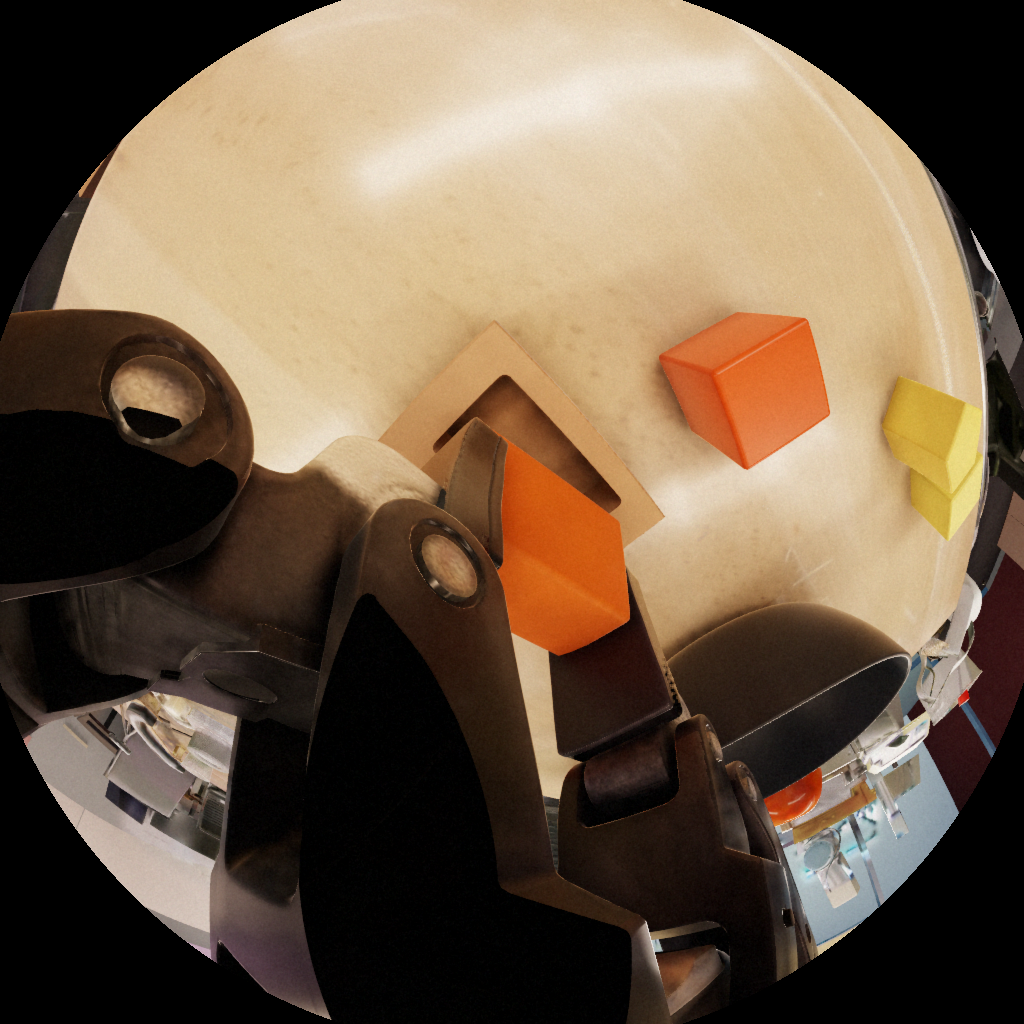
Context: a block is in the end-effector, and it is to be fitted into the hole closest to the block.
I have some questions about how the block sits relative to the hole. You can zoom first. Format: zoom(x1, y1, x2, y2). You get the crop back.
zoom(320, 270, 750, 700)
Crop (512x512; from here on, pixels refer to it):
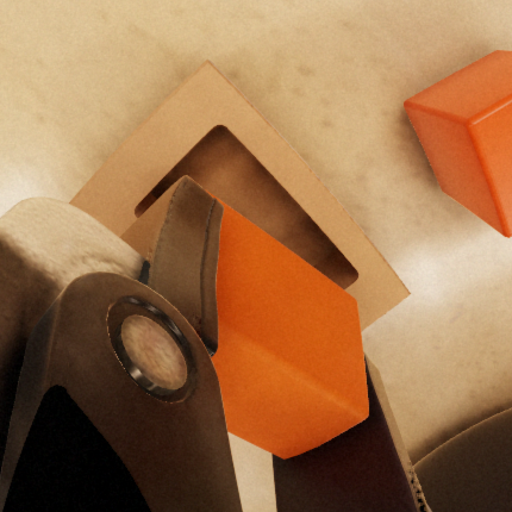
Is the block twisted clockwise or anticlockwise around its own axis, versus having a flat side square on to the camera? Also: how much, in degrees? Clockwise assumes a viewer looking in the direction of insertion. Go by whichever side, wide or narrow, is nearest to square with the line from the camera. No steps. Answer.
Clockwise, 32.0°
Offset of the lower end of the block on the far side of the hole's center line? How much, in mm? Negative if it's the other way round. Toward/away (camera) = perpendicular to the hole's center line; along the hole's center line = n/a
5.2
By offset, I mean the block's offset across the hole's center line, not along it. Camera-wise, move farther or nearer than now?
Nearer
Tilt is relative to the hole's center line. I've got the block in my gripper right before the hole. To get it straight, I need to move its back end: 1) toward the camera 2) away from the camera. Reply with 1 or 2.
1
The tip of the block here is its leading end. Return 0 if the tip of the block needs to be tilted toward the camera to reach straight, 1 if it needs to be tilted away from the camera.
1
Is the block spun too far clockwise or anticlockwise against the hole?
anticlockwise
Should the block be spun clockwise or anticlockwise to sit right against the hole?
clockwise
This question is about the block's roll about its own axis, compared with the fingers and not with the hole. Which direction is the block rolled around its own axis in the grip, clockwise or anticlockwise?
Anticlockwise
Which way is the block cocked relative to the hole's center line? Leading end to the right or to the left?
Right
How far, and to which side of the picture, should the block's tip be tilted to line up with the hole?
8.8° to the left
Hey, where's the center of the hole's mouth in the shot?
[251, 243]
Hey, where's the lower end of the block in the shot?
[252, 277]
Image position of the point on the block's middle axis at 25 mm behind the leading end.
[240, 377]
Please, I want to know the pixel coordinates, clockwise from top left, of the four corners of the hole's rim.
[128, 210], [220, 121], [361, 276], [274, 342]
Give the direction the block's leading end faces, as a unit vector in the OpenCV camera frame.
[0.12, -0.59, 0.80]
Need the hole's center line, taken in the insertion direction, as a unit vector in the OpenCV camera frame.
[-0.02, -0.48, 0.88]
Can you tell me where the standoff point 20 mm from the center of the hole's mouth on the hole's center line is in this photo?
[259, 296]
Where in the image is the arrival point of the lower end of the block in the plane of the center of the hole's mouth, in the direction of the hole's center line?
[251, 268]
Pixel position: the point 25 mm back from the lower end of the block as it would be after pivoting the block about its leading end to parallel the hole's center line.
[264, 361]
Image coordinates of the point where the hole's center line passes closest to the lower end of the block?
[252, 252]
